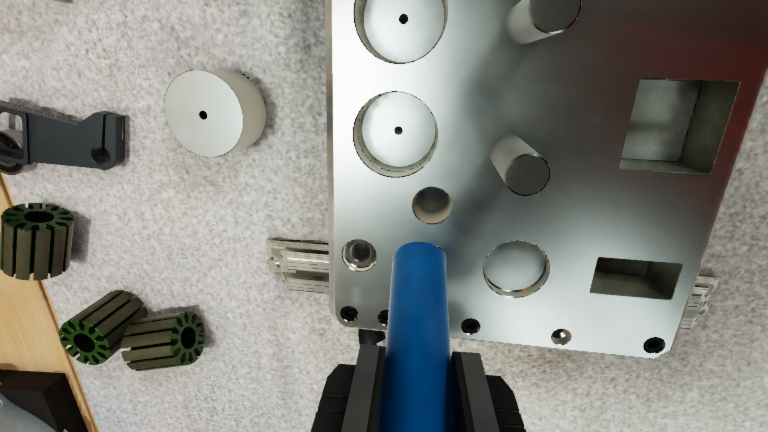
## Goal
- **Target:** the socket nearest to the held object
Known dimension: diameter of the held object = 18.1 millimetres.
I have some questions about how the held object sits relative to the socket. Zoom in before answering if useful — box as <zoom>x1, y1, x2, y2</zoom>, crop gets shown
<zoom>230, 42, 620, 432</zoom>
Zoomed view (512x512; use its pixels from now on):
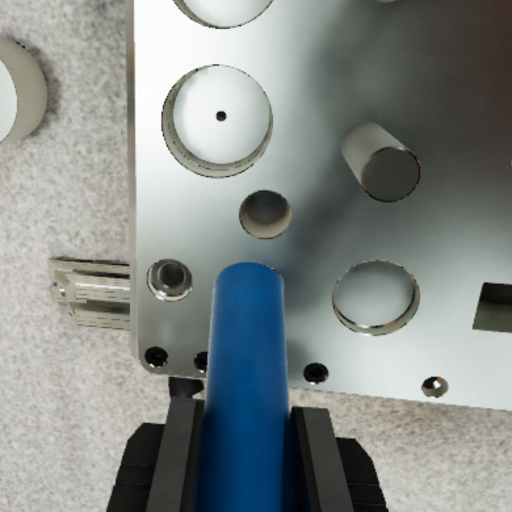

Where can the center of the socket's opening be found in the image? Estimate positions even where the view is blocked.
[265, 215]

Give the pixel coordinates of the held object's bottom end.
[248, 284]

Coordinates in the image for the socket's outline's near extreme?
[267, 190]

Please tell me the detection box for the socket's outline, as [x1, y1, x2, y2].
[240, 190, 290, 238]

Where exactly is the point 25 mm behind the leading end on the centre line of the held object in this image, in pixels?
[247, 365]

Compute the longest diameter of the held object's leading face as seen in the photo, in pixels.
69

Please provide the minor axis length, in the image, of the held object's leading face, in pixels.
47

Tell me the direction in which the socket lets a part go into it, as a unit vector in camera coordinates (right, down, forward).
[0.13, -0.34, 0.93]

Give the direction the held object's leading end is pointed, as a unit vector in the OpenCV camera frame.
[0.08, -0.66, 0.75]

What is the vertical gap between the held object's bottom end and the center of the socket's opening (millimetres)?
60

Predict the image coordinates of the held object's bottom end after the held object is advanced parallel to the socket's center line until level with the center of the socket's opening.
[256, 214]

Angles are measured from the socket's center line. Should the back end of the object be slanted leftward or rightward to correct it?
It should be slanted leftward.

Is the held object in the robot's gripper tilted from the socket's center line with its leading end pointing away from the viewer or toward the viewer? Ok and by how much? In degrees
21° toward
